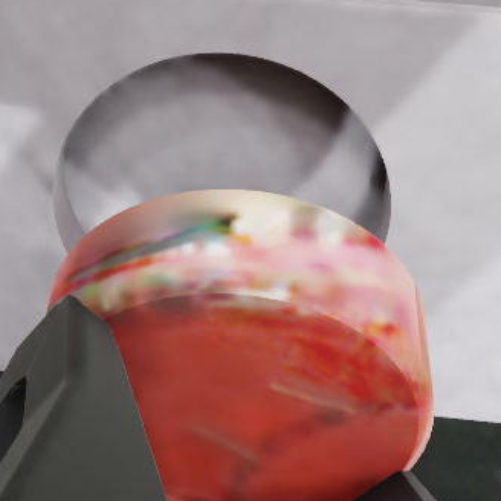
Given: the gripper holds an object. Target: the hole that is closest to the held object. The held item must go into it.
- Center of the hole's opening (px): [219, 206]
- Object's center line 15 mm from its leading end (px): [230, 404]

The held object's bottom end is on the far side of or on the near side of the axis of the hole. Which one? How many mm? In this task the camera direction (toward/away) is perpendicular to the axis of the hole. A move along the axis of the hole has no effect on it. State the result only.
Far side, 0.7 mm

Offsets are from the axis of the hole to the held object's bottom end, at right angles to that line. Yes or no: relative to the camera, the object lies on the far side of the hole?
Yes
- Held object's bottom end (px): [235, 317]

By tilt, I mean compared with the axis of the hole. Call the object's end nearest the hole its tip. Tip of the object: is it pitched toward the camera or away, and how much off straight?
Toward, 12°
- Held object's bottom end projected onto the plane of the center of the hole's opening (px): [241, 212]
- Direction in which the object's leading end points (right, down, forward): [0.10, -0.59, 0.80]
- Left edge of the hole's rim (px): [52, 192]

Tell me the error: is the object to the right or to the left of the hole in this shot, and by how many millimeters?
To the right, 3.6 millimeters

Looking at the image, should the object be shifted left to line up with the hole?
Yes
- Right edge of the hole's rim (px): [390, 221]
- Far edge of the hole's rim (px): [209, 344]
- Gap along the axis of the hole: 28.6 mm
